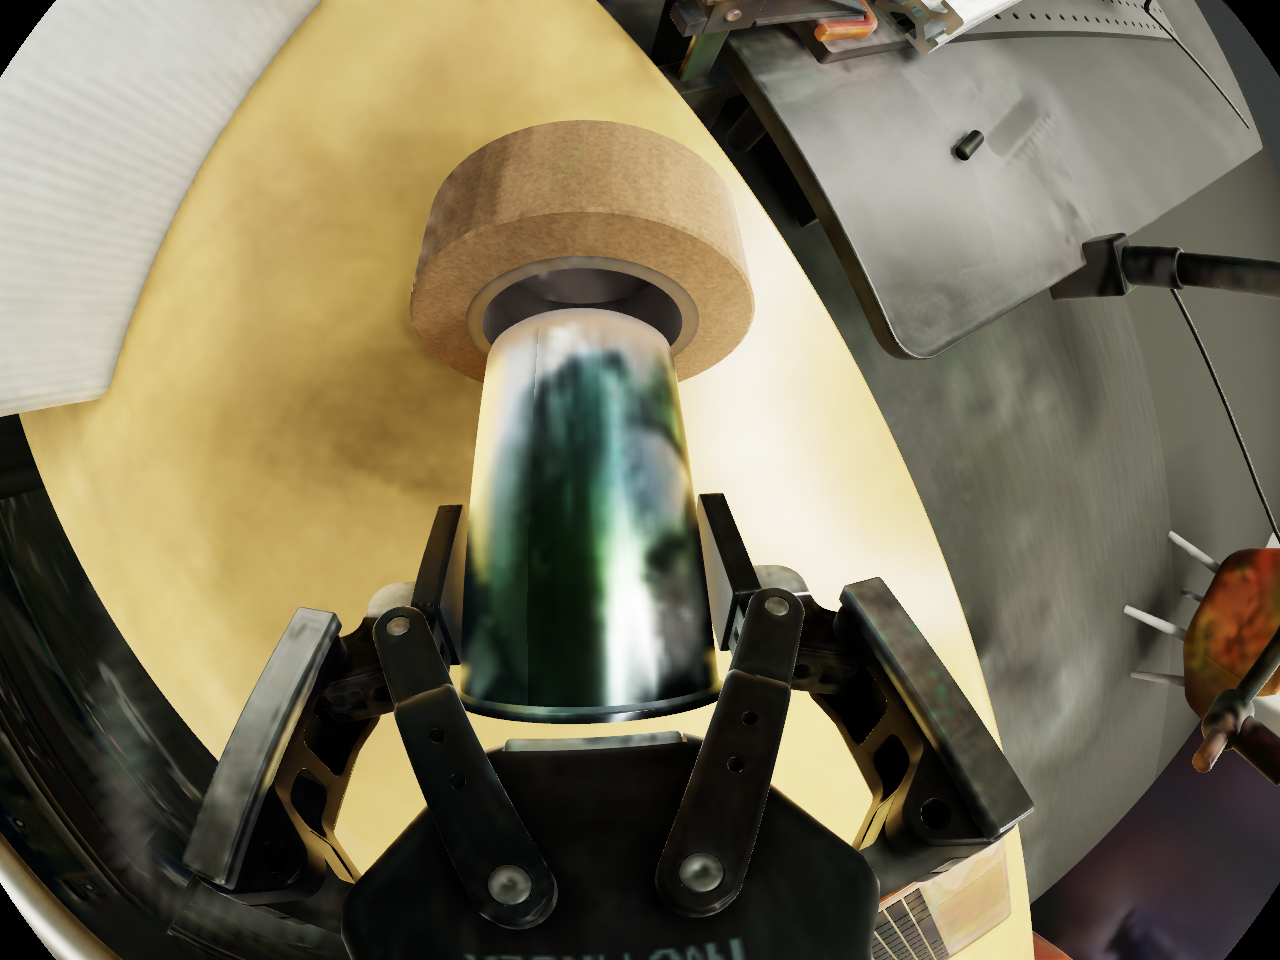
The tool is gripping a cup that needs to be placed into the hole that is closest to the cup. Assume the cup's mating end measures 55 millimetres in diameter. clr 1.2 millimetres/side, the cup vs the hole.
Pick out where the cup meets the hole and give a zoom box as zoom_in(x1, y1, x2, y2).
zoom_in(250, 210, 910, 870)
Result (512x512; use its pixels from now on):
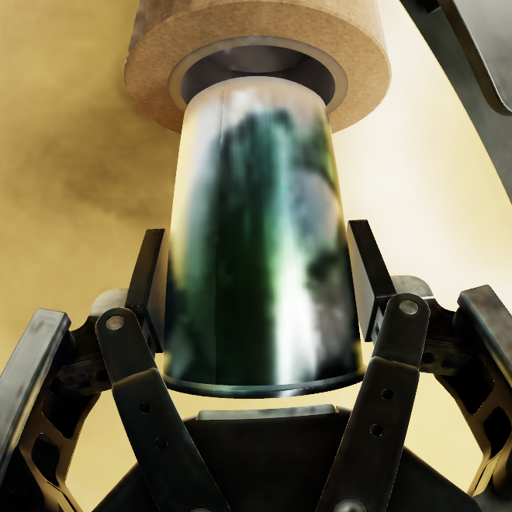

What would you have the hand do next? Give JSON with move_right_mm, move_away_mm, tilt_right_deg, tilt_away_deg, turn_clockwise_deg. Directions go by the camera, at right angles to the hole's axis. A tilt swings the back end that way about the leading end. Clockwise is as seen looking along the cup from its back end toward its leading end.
{"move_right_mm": 0.4, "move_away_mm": 0.1, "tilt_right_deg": 0, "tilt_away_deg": -1, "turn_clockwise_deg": 0}

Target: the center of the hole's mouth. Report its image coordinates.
x=257, y=92

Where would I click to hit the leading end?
x=256, y=109

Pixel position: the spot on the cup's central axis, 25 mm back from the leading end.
x=256, y=174

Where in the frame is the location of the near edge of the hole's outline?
x=258, y=44

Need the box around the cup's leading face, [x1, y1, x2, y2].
[189, 72, 323, 137]

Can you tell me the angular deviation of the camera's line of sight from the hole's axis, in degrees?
58

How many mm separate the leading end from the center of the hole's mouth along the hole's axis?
7.2 mm

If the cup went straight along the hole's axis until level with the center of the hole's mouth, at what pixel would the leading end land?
x=256, y=92
